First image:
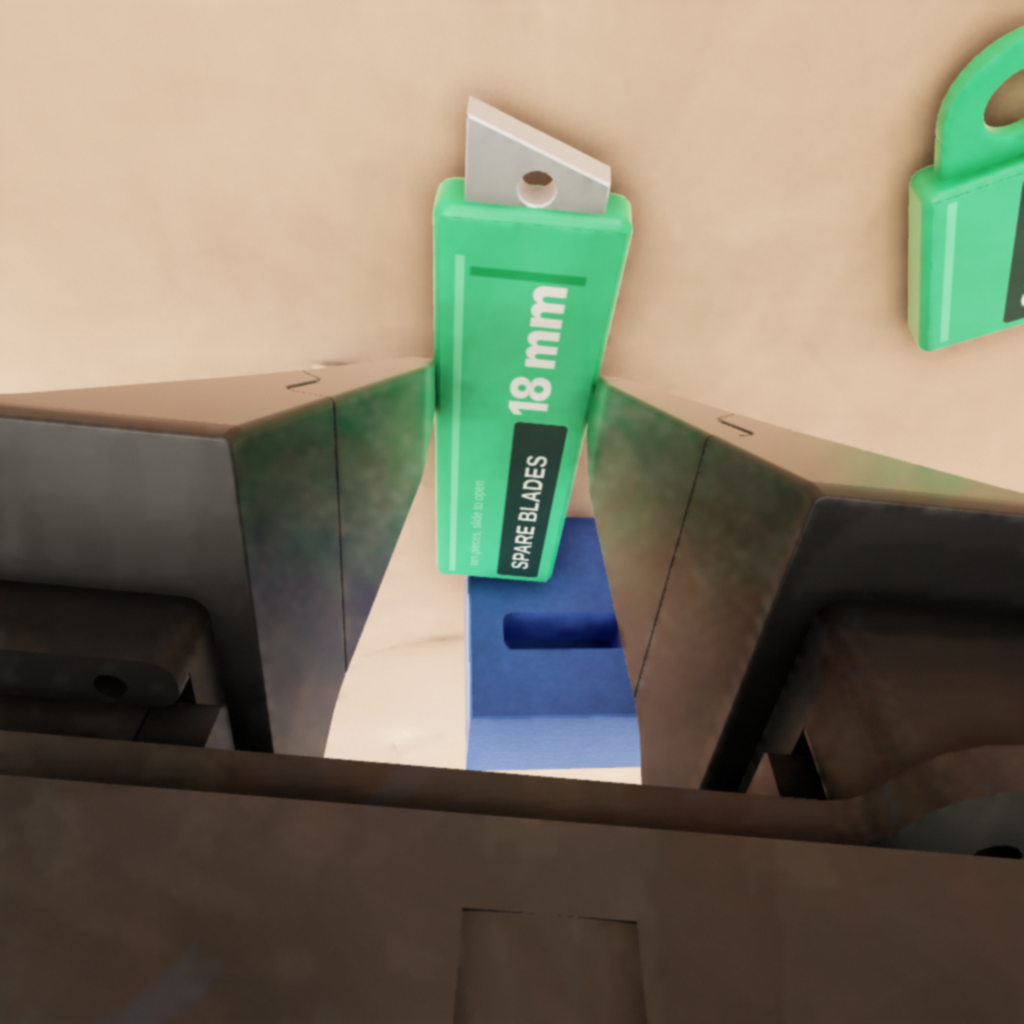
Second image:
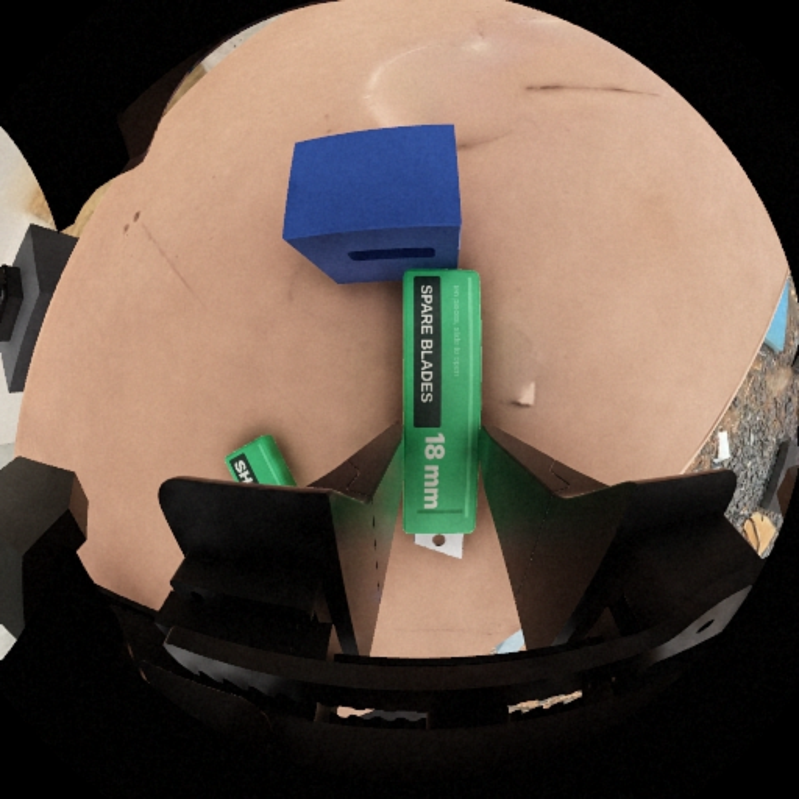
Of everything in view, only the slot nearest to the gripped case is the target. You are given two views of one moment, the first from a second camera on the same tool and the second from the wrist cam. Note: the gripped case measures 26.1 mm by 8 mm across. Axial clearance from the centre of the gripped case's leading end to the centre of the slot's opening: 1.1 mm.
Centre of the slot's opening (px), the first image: (564, 630)
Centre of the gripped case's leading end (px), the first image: (494, 566)
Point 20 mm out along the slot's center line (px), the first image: (577, 584)
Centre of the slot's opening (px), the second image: (391, 254)
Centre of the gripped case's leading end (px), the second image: (441, 271)
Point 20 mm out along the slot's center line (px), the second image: (391, 316)
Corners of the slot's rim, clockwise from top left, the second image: (345, 252), (434, 247), (435, 257), (353, 261)
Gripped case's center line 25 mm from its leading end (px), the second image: (442, 341)
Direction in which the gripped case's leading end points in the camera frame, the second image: [0.00, -1.00, -0.05]
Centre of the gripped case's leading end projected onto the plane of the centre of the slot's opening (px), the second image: (441, 268)
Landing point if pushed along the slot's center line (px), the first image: (494, 568)
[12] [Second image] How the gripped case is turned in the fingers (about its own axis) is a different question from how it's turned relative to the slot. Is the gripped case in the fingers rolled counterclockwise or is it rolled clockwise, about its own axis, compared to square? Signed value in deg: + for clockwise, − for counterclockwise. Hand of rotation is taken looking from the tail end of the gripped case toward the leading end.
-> 0
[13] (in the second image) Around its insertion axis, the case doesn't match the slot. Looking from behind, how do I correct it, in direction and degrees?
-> Counter-clockwise by 6°
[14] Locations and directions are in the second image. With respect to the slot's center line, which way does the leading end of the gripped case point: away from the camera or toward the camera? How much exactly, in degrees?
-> 0°
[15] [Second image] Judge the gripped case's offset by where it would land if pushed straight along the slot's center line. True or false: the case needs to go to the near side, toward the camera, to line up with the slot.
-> True
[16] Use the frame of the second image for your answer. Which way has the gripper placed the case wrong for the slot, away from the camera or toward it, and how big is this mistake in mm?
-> Away from the camera, 14 mm.
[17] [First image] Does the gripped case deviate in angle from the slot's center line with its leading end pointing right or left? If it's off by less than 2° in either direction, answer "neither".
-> neither
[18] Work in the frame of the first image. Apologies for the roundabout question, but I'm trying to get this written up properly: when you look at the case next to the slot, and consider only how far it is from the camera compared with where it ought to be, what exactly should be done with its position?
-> Move it closer to the camera
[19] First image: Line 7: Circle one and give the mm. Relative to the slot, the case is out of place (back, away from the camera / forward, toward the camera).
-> Back, away from the camera, 12 mm
